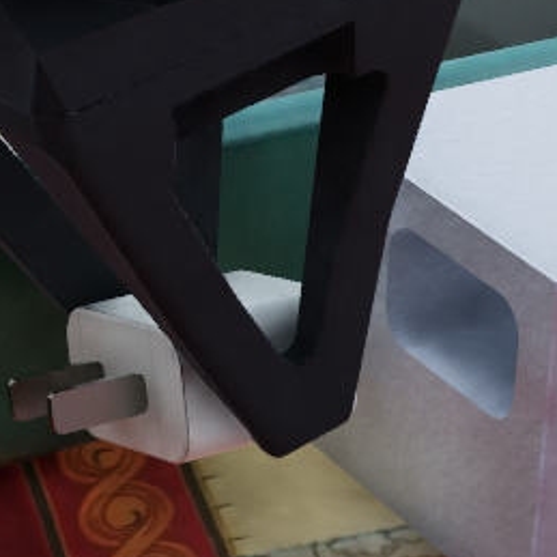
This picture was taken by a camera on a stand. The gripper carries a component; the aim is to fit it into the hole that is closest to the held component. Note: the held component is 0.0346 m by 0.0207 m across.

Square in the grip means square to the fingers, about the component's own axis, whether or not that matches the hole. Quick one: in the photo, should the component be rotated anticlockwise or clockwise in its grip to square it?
It should be rotated clockwise in its grip.
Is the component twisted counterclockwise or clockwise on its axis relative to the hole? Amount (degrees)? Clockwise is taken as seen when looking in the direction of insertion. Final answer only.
counterclockwise, 18°
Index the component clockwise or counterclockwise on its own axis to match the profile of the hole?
clockwise
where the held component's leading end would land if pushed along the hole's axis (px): [420, 308]
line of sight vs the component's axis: 60°
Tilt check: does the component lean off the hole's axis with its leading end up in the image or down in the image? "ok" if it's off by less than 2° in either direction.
ok
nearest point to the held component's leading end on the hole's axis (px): [324, 356]
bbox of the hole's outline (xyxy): [386, 228, 517, 417]
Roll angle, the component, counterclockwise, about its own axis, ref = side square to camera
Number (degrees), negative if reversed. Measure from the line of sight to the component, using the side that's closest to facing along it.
-15
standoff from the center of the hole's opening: 23.4 mm
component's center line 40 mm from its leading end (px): [67, 398]
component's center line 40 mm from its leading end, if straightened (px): [66, 404]
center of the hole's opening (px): [450, 321]
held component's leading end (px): [296, 342]
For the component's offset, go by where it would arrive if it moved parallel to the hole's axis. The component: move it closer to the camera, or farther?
Closer
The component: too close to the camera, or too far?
Too far
